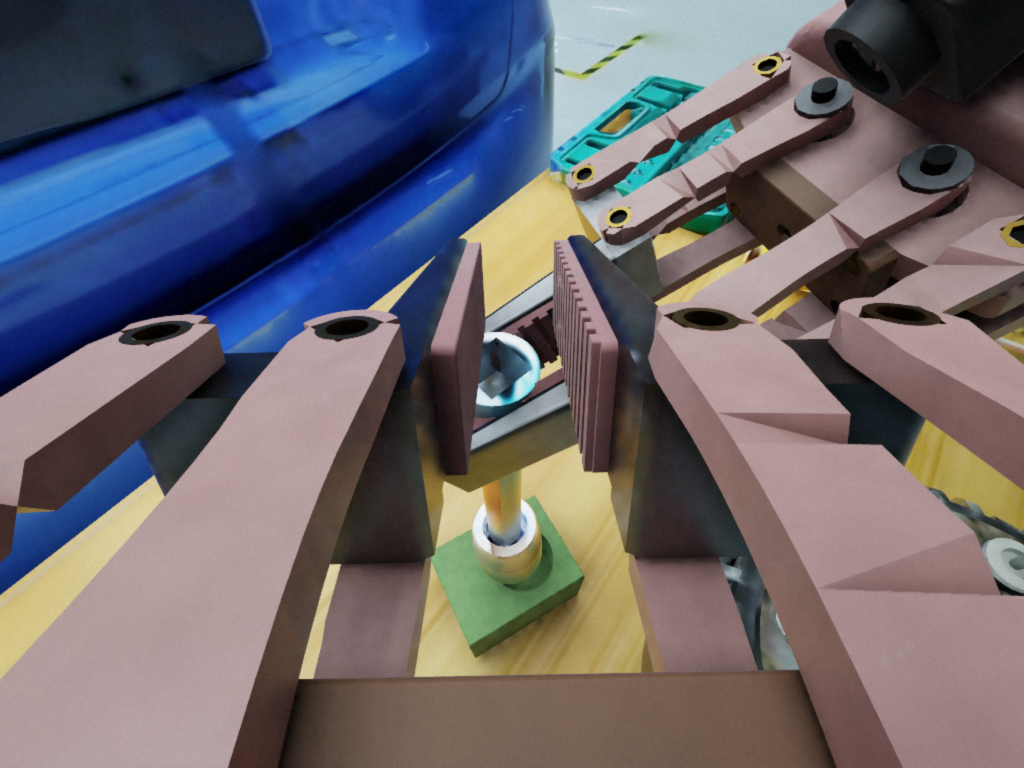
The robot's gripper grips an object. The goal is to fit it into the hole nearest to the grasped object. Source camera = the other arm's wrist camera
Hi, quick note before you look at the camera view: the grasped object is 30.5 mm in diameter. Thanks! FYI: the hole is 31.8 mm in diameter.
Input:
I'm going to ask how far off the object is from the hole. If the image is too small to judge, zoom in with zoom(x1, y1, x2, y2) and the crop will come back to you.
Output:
zoom(390, 450, 620, 680)
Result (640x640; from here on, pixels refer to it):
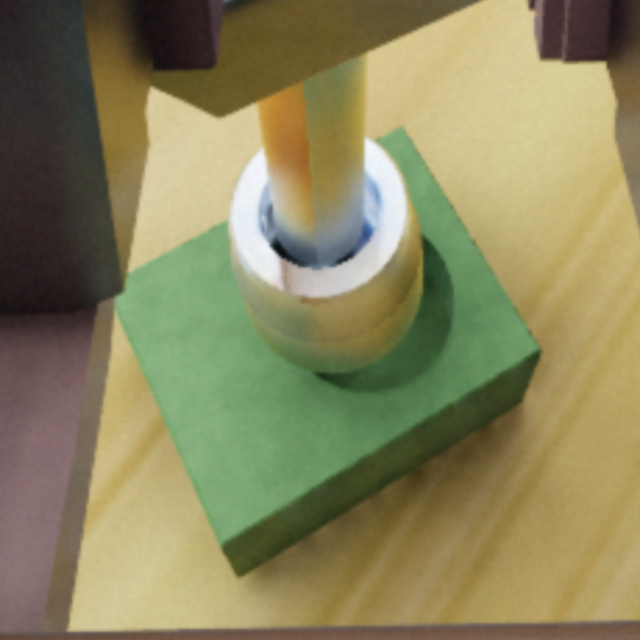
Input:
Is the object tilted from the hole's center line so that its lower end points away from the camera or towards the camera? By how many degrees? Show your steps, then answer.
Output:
If it were straight, the object would be seen about 17° from end-on
It's seen about 17° from end-on
Its tail end leans 17 - 17 = 0°
Answer: 0°
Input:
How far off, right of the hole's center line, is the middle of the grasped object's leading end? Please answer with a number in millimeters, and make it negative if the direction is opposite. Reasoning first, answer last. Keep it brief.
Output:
Lower end at x=333, y=281, hole at x=366, y=299
Gap along the axis ≈ 16.2 mm
Pushed straight in, it lands at x=334, y=309
Its miss has a component of 32.0 px left
Scale that way ≈ 5.51 px/mm
Offset = 32.0 / 5.51 = 5.8 mm
Answer: -5.8
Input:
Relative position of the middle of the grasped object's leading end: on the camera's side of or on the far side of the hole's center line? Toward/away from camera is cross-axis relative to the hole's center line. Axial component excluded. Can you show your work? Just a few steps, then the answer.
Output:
Lower end at x=333, y=281, hole at x=366, y=299
Gap along the axis ≈ 16.2 mm
Pushed straight in, it lands at x=334, y=309
Its miss has a component of 8.6 px towards the camera
Scale that way ≈ 5.63 px/mm
Offset = 8.6 / 5.63 = 1.5 mm
Answer: camera's side
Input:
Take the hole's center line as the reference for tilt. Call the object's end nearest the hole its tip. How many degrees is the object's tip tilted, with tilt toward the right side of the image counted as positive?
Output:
2°
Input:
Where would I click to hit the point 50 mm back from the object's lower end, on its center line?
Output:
x=311, y=173
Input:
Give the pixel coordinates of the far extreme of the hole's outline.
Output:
x=363, y=213
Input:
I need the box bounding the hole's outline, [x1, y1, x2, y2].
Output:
[279, 213, 453, 392]
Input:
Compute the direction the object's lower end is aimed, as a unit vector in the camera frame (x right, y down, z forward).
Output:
[0.06, 0.58, 0.81]
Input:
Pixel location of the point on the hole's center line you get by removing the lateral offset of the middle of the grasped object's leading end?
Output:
x=366, y=271
